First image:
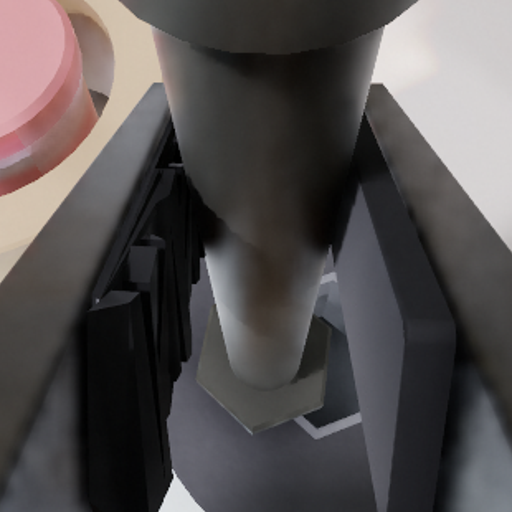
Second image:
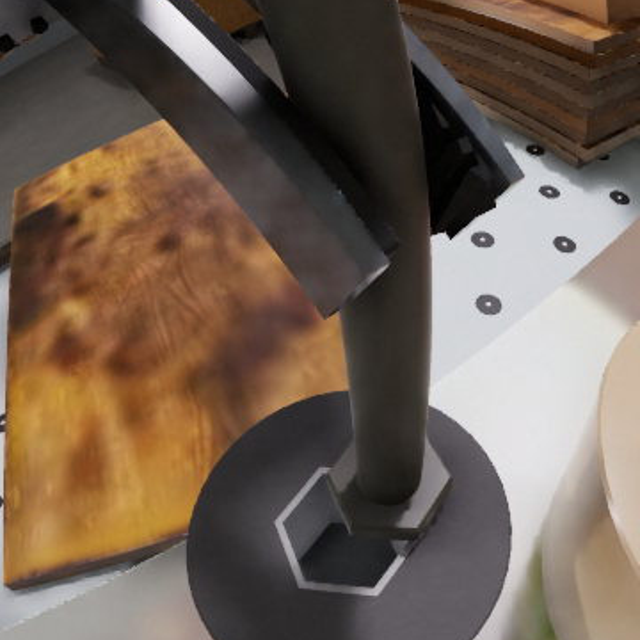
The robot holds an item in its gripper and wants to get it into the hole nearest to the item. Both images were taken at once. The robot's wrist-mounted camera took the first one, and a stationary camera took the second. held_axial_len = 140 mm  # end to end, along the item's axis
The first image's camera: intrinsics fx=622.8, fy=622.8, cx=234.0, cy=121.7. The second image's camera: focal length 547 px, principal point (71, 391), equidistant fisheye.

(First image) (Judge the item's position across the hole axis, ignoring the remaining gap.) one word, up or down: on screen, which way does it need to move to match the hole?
up
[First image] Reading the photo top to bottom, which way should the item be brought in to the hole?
Toward the top
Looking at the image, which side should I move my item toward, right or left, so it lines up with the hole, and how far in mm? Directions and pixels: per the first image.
Right, 15.0 mm
